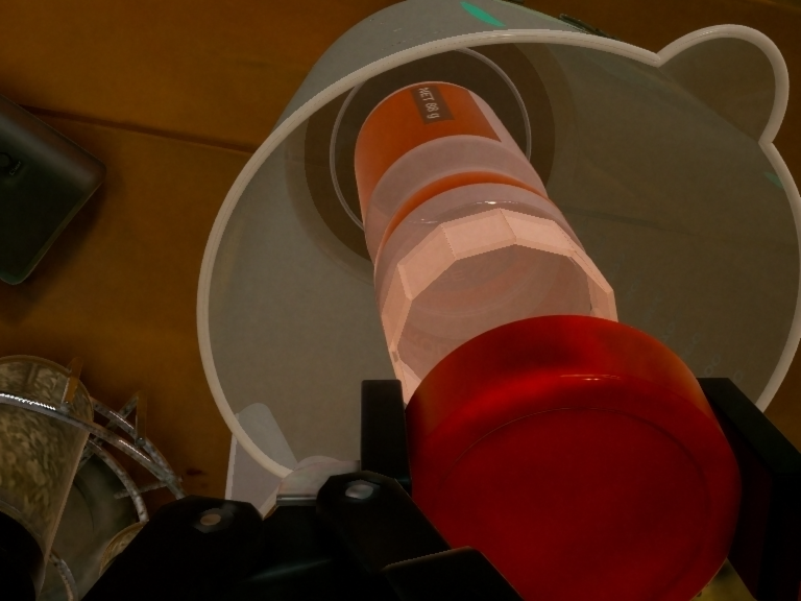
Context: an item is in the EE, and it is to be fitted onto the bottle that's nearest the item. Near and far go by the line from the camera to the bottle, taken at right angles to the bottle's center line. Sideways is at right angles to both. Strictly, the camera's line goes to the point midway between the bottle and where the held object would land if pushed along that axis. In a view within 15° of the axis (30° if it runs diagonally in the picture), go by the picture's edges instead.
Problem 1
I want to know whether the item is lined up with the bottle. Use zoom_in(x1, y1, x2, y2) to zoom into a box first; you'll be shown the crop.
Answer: zoom_in(280, 131, 750, 601)
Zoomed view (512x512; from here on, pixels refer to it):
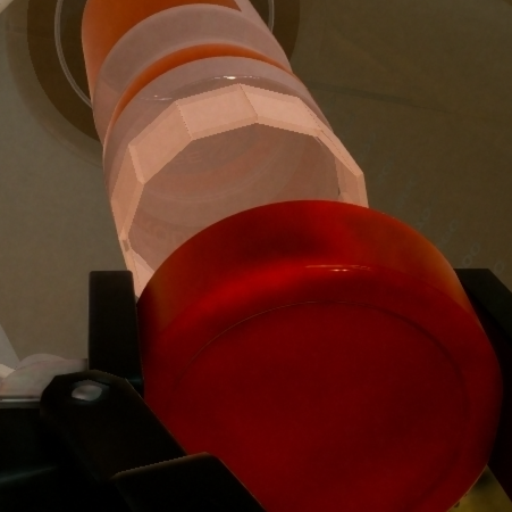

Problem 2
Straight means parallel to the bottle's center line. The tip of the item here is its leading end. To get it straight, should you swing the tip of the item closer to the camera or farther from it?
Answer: closer

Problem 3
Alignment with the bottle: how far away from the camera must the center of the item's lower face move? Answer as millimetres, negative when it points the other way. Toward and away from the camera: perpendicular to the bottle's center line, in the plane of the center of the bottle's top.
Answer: -2.4

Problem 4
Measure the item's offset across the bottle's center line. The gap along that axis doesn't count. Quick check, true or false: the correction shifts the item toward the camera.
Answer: True

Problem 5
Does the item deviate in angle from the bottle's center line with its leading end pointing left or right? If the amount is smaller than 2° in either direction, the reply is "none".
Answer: Right

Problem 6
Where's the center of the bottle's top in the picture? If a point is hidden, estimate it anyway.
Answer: x=247, y=235

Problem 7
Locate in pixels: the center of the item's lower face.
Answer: x=297, y=349

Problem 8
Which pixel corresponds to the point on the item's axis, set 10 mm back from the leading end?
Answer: x=306, y=388

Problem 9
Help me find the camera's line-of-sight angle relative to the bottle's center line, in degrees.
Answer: 33

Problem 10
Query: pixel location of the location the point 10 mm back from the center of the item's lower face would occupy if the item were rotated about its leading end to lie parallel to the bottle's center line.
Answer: x=313, y=389

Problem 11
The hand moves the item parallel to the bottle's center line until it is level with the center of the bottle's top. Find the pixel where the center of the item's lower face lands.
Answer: x=252, y=244
